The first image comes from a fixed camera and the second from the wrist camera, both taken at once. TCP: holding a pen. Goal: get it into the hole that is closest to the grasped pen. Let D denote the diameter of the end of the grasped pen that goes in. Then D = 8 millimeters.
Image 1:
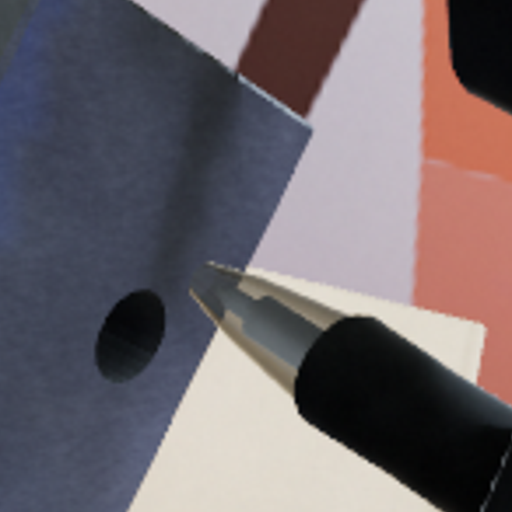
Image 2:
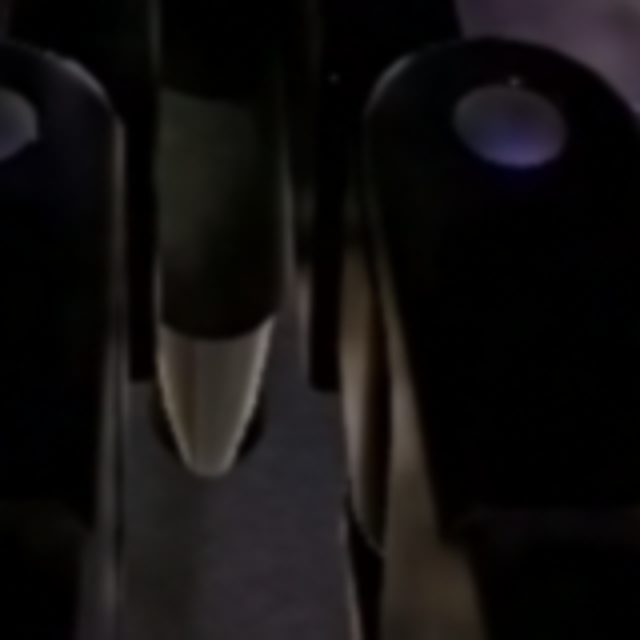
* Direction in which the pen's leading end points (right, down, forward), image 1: [-0.69, -0.49, 0.54]
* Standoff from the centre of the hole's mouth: 0.007 m
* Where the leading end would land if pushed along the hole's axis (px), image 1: [149, 254]
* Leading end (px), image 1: [202, 279]
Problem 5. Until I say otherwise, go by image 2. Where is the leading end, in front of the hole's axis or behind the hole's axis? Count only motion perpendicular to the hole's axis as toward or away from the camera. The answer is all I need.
In front
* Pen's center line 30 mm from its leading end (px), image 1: [442, 436]
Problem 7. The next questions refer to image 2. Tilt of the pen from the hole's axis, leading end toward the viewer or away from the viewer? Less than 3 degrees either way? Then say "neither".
Toward
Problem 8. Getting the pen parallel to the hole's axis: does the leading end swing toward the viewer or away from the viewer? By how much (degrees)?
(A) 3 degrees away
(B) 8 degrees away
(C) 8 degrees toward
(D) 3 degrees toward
B
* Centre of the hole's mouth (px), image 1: [131, 336]
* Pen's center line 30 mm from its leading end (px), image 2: [213, 139]
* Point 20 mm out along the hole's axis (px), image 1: [285, 412]
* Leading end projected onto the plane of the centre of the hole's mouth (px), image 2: [207, 510]
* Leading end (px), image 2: [208, 455]
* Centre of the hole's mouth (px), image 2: [207, 408]
